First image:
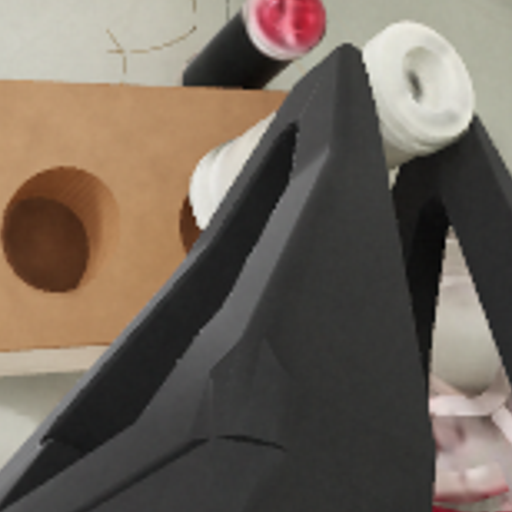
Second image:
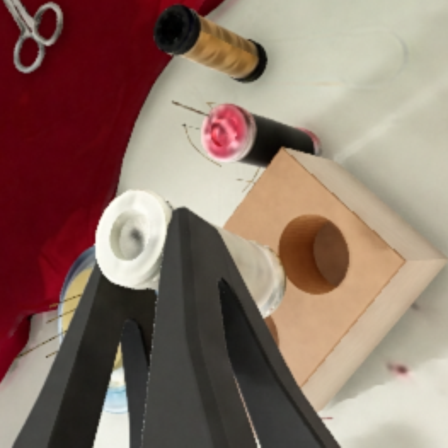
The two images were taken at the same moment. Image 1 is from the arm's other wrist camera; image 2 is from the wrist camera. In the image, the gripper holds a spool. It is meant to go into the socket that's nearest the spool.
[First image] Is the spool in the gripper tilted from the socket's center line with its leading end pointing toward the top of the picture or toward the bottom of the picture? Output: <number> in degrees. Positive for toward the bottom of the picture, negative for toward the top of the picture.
+6.1
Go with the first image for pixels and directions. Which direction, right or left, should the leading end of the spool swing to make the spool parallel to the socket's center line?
Right
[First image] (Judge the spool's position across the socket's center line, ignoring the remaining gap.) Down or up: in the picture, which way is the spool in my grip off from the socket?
down
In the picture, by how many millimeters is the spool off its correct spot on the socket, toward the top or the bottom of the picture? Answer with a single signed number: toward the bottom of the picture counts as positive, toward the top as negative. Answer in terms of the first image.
+1.8 mm
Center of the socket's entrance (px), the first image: (232, 224)
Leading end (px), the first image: (234, 200)
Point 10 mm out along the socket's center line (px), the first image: (249, 213)
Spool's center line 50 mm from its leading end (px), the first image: (400, 96)
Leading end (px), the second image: (254, 280)
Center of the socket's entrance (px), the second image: (312, 253)
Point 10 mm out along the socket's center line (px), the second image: (297, 253)
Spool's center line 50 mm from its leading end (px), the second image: (149, 241)
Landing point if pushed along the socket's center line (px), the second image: (296, 277)
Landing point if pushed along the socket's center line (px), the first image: (191, 229)
